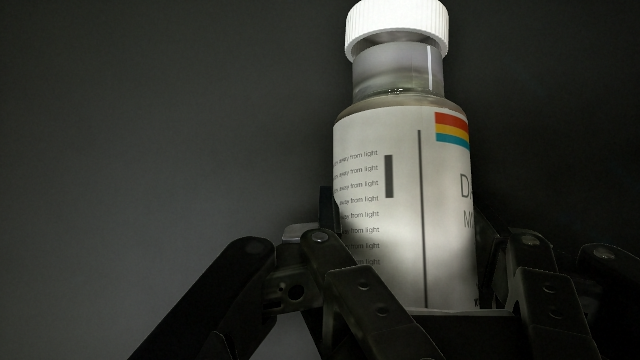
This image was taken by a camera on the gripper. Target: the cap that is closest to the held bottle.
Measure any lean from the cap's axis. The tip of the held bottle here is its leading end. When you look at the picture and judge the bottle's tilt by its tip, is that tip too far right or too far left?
The tip is too far left.
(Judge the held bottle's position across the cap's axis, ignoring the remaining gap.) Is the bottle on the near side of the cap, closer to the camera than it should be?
No
